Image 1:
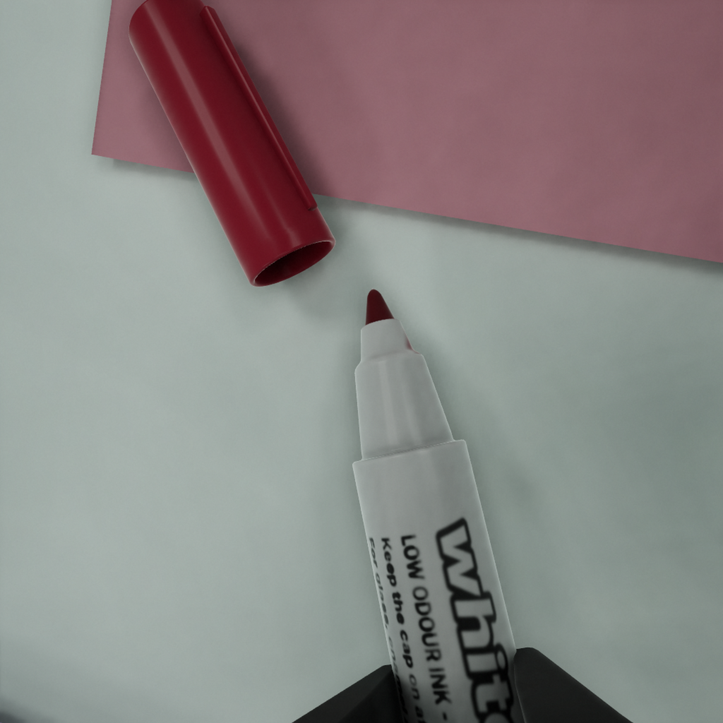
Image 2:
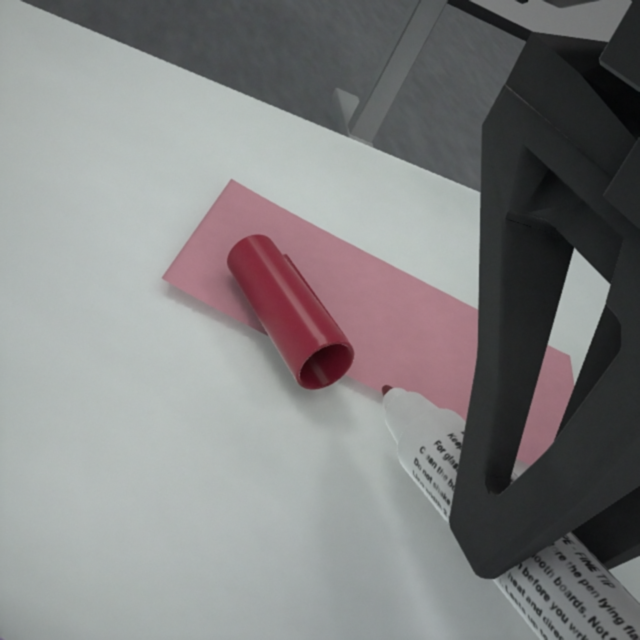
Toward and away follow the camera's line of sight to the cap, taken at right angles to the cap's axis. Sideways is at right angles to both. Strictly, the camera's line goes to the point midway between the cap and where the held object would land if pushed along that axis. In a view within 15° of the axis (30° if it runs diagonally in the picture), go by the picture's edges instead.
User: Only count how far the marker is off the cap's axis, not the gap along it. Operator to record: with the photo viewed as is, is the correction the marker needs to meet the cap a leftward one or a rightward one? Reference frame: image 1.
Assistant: Leftward

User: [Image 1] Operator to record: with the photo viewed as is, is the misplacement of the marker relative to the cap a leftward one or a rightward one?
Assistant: Rightward

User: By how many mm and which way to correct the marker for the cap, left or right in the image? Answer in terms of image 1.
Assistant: 9.2 mm left

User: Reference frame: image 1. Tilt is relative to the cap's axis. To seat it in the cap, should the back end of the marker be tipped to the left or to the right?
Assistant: right

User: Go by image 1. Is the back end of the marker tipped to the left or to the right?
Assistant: left

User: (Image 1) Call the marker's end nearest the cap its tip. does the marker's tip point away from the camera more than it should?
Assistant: yes

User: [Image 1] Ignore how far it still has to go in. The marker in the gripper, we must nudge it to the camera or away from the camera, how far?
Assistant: Away from the camera, 4.6 mm.

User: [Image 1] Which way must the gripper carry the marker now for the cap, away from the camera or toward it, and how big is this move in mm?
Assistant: Away from the camera, 4.6 mm.
